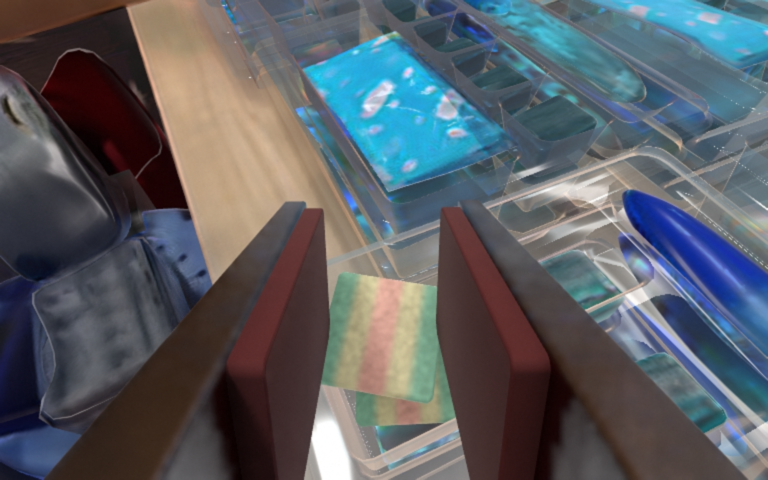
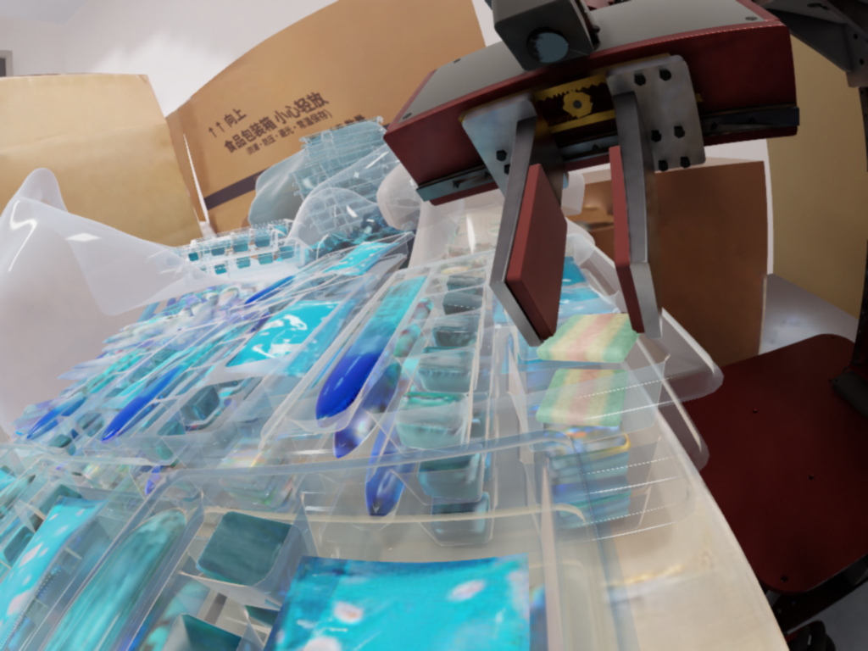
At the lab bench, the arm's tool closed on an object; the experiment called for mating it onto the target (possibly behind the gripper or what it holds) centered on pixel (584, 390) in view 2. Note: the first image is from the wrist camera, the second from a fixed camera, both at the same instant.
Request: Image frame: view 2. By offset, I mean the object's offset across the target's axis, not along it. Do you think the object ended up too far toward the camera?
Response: Yes
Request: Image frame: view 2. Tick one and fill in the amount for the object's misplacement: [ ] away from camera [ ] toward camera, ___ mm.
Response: Toward camera, 1.0 mm
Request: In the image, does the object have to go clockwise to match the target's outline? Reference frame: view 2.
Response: No.
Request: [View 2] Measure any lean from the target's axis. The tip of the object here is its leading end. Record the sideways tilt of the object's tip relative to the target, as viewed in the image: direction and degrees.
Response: Right, 3.4°
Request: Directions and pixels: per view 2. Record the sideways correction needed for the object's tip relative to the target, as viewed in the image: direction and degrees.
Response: Left, 3.4°
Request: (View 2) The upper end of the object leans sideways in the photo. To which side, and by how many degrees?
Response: Left, 3.4°
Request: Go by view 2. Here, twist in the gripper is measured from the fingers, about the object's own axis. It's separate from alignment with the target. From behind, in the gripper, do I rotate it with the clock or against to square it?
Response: against
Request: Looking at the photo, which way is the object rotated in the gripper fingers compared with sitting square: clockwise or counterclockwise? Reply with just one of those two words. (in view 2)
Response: clockwise
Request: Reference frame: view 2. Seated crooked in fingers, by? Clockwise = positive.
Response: +11.0°
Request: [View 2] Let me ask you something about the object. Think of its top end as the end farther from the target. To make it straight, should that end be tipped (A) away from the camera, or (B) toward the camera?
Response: B
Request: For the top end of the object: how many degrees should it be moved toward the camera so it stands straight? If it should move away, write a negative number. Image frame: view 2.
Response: +4.9°
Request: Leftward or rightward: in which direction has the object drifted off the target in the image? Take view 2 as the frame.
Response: Rightward
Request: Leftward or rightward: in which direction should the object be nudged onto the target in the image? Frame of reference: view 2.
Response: Leftward
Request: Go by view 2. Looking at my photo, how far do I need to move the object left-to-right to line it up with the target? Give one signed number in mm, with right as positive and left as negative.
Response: -3.7 mm
